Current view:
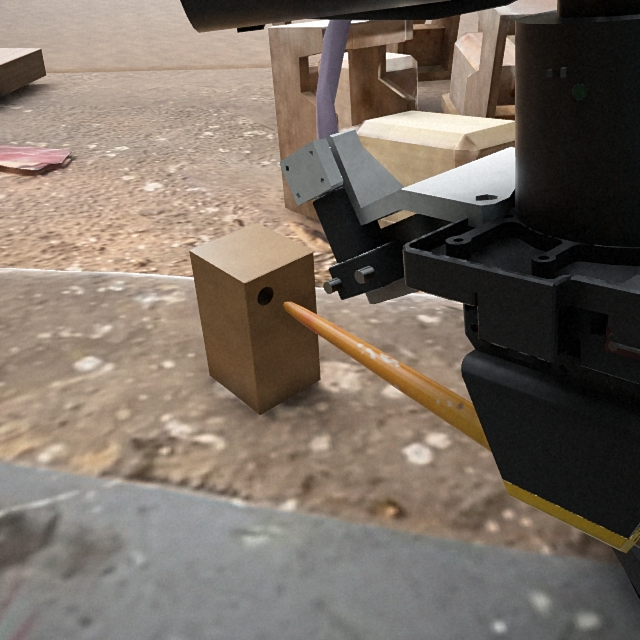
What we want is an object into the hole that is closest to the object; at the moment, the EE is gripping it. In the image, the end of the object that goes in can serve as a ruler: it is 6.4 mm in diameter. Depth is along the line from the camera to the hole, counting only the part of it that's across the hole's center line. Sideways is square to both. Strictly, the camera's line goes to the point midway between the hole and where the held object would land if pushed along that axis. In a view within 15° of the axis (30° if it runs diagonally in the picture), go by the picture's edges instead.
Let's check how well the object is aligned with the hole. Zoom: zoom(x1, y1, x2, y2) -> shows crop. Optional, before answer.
zoom(240, 260, 350, 370)
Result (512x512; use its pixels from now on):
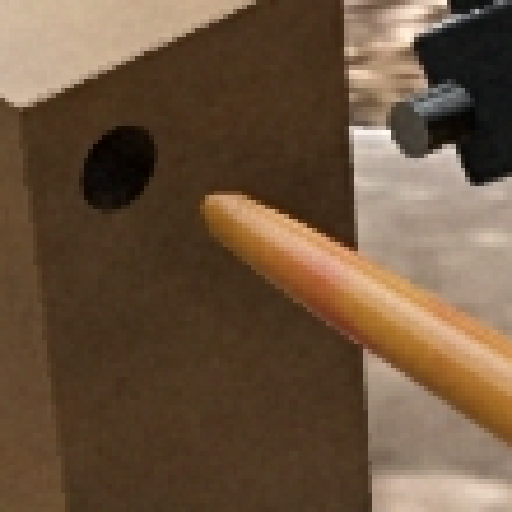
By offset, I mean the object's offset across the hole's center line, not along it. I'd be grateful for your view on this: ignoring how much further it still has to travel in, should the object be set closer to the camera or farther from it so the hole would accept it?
closer
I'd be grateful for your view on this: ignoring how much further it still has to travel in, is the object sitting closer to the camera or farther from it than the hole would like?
farther
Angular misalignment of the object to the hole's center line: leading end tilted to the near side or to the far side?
Near side
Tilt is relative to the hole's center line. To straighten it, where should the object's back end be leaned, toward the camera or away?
It should be leaned toward the camera.
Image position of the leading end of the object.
(209, 204)
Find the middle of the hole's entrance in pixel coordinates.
(119, 168)
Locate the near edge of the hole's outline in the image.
(89, 151)
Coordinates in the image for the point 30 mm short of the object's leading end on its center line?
(437, 347)
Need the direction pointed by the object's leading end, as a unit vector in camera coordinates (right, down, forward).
[-0.68, -0.42, 0.60]
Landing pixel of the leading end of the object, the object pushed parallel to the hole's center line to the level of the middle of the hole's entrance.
(170, 181)
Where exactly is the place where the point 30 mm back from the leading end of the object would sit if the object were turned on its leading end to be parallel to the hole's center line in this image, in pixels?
(431, 336)
